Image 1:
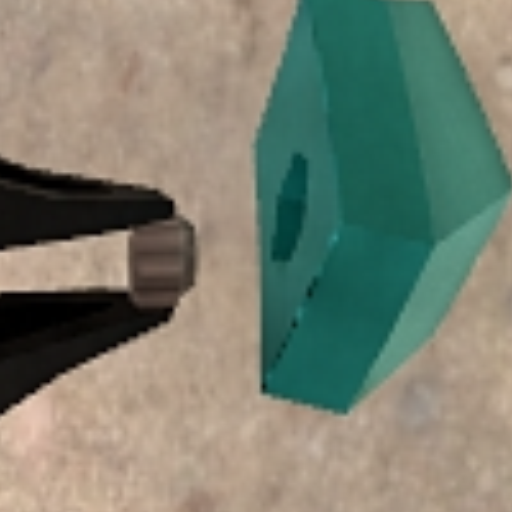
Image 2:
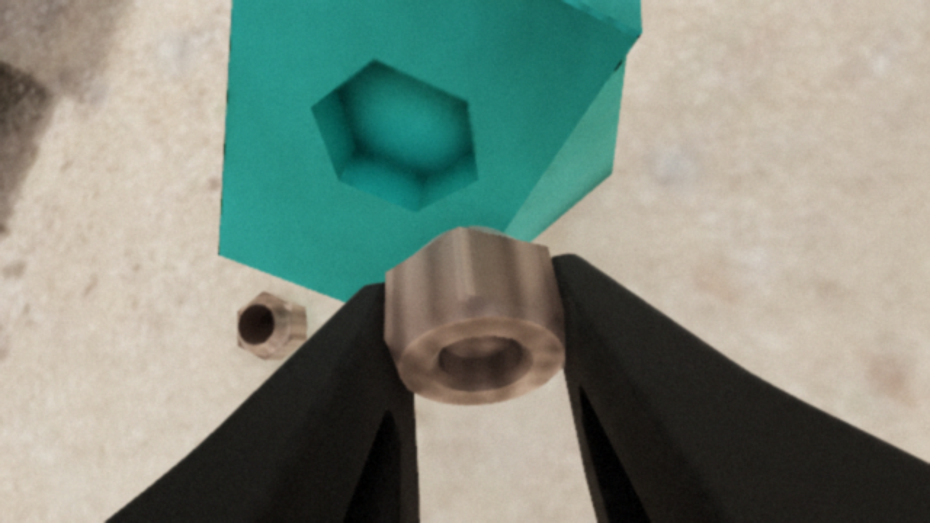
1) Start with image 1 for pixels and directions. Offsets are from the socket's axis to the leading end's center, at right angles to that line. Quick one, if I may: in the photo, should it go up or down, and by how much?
Up, 13.4 mm

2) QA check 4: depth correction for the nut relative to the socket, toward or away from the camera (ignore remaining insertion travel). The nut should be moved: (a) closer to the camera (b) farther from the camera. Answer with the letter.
a

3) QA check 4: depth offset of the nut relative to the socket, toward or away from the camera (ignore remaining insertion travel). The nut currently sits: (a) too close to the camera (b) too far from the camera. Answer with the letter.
b

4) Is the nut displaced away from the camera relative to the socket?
Yes

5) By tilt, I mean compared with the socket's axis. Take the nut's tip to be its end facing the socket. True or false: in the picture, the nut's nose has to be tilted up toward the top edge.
False

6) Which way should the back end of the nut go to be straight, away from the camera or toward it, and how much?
Toward the camera, 4.9 degrees.
